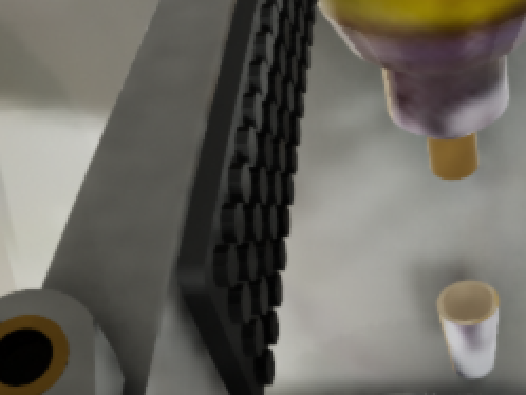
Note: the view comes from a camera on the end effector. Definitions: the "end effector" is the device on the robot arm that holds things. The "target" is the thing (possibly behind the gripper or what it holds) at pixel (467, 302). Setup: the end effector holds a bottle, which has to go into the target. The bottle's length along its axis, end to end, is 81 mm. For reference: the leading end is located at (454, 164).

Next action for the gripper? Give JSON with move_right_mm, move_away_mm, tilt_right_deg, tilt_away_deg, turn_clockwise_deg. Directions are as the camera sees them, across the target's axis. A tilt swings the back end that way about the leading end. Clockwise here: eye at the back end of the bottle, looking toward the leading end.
{"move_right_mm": 0.2, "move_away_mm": -0.2, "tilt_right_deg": 0, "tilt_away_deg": 1, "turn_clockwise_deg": 0}
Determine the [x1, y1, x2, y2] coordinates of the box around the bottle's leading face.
[430, 149, 478, 180]
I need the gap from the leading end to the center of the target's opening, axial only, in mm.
30.0 mm
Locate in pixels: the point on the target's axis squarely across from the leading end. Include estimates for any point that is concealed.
(455, 165)
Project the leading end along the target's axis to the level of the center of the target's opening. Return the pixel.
(466, 301)
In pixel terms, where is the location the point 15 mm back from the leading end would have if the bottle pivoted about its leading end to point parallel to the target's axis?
(446, 81)
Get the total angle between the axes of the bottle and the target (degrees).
1°
